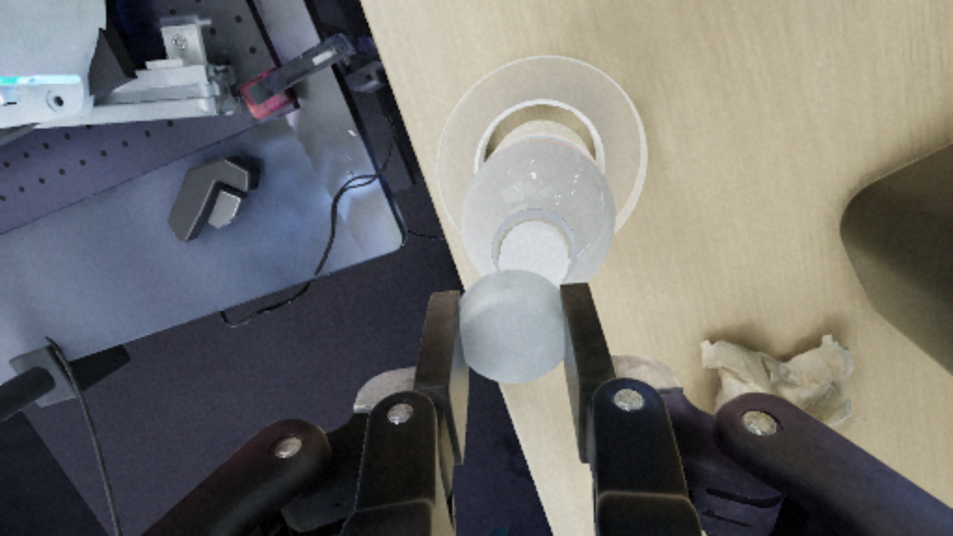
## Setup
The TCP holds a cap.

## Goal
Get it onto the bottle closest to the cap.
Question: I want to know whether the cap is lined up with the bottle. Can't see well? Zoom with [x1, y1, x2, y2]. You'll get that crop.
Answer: [380, 170, 630, 420]
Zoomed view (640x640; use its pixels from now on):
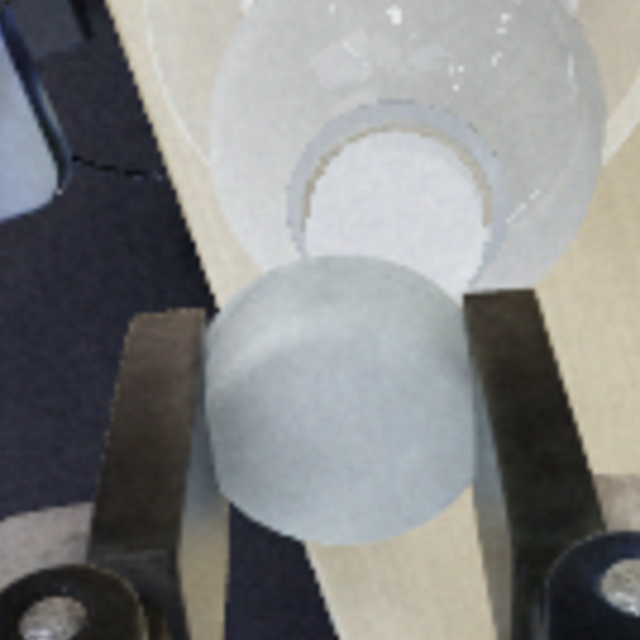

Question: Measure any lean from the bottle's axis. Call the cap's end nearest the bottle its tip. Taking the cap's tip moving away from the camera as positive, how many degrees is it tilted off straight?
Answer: -11°

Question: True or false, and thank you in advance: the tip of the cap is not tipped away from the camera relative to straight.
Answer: True

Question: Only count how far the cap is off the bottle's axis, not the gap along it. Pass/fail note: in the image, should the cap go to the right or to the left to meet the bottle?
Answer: To the right

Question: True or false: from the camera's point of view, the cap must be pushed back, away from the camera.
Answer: False

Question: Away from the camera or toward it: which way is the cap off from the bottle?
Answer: away

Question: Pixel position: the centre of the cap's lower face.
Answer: [340, 371]

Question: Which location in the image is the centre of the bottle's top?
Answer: [394, 236]

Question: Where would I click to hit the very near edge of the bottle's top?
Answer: [405, 150]

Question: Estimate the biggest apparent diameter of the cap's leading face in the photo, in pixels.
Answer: 280

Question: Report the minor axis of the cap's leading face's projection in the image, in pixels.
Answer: 224

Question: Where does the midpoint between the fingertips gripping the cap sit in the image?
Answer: [340, 381]

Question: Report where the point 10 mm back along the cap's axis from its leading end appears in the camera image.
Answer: [342, 434]

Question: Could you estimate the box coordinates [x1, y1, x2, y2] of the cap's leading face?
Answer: [200, 252, 480, 478]

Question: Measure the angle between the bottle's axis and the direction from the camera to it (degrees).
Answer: 19

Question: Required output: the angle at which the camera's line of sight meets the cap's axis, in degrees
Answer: 36

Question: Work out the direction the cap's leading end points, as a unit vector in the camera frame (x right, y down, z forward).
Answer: [0.04, -0.51, 0.86]

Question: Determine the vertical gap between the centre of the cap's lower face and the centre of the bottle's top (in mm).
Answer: 34.2

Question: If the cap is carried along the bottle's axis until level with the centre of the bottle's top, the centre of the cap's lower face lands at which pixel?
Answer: [358, 256]

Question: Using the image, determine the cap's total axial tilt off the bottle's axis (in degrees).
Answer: 12
